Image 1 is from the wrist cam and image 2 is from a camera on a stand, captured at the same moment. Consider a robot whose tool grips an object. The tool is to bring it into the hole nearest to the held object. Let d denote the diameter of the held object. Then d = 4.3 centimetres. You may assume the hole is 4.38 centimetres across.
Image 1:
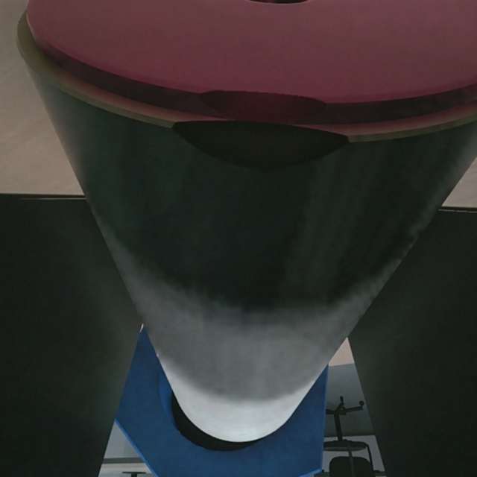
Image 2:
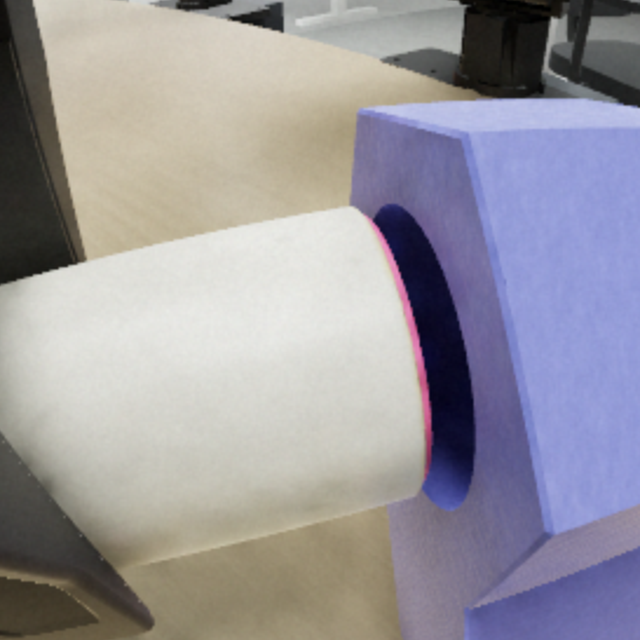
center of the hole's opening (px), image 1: (225, 372)
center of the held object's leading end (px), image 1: (238, 366)
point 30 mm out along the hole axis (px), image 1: (225, 339)
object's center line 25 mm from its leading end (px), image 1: (241, 335)
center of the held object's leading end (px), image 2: (383, 351)
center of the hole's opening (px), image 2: (410, 359)
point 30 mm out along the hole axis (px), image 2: (198, 404)
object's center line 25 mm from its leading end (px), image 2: (214, 389)
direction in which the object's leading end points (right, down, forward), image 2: [0.94, -0.22, 0.25]
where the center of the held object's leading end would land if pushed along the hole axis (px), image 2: (400, 347)
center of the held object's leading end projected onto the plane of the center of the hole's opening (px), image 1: (238, 368)
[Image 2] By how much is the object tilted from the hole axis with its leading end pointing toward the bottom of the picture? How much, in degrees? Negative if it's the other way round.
-1
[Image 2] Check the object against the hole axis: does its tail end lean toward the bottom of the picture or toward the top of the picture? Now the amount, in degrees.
1 degree down
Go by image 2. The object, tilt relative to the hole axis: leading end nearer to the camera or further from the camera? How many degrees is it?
1 degree nearer
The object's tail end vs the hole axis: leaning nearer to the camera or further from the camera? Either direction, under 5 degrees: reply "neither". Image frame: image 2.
neither
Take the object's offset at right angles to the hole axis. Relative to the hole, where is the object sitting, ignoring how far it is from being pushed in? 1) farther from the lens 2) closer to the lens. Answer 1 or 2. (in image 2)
1
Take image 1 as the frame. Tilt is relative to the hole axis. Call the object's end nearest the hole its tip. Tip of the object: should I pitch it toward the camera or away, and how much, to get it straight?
Away, 2°
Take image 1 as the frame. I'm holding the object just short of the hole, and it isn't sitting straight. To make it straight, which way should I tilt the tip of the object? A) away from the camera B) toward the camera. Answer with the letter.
A
